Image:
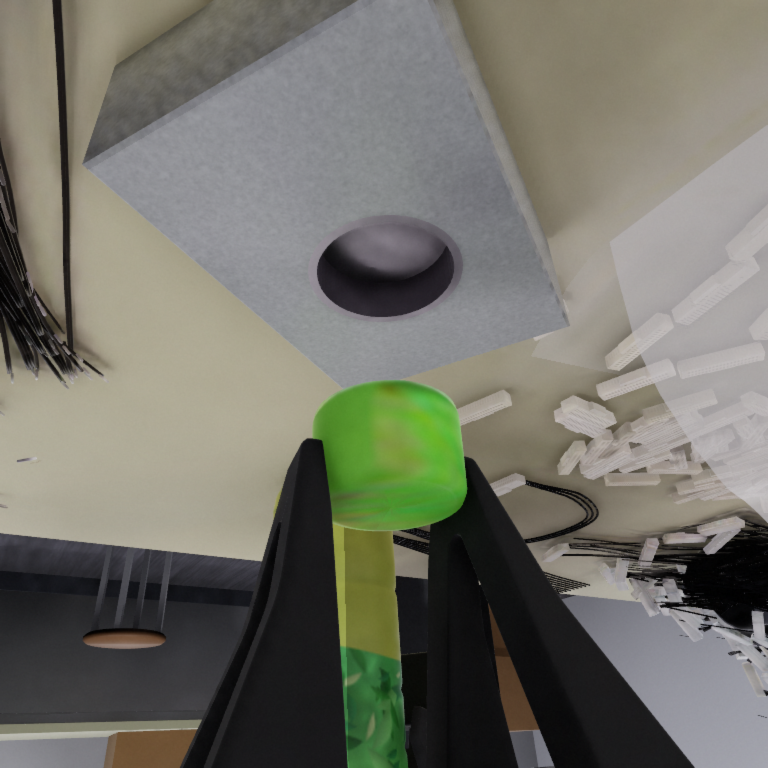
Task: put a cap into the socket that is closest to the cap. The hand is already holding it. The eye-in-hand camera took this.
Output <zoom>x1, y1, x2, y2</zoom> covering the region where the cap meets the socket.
<zoom>110, 110, 580, 580</zoom>
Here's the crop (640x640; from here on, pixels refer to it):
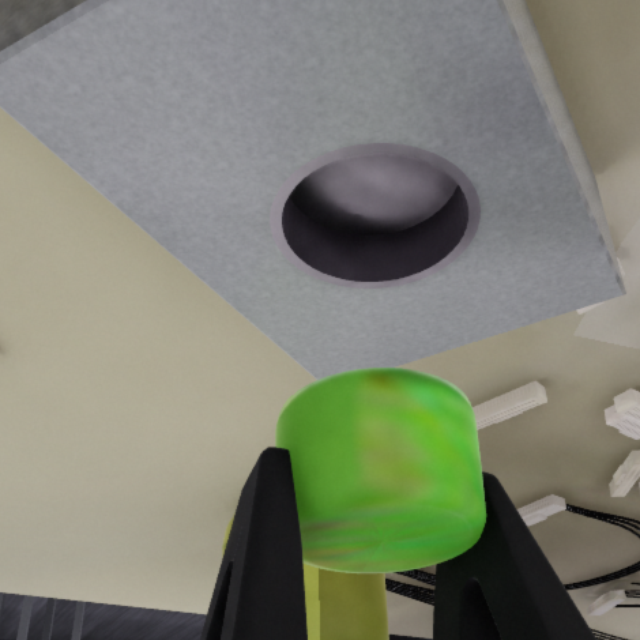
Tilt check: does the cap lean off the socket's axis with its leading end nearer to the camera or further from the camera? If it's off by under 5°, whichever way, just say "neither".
neither
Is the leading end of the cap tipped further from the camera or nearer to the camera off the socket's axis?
further
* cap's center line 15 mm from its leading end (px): (381, 513)
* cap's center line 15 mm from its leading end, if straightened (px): (380, 514)
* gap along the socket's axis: 34.6 mm
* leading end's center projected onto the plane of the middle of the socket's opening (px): (365, 247)
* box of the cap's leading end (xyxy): [276, 366, 473, 466]
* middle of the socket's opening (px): (375, 223)
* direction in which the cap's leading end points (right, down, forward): [-0.05, -0.83, 0.55]
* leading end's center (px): (375, 421)
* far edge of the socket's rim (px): (378, 281)
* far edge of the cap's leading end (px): (378, 466)
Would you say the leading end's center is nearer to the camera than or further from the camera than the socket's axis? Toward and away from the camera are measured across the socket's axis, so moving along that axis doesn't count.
further
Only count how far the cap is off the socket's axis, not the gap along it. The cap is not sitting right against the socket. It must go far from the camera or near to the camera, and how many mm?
Near to the camera, by 5.8 mm.
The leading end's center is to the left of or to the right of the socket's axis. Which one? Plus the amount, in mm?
left, 2.0 mm
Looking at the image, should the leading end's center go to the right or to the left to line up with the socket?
right
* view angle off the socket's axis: 48°
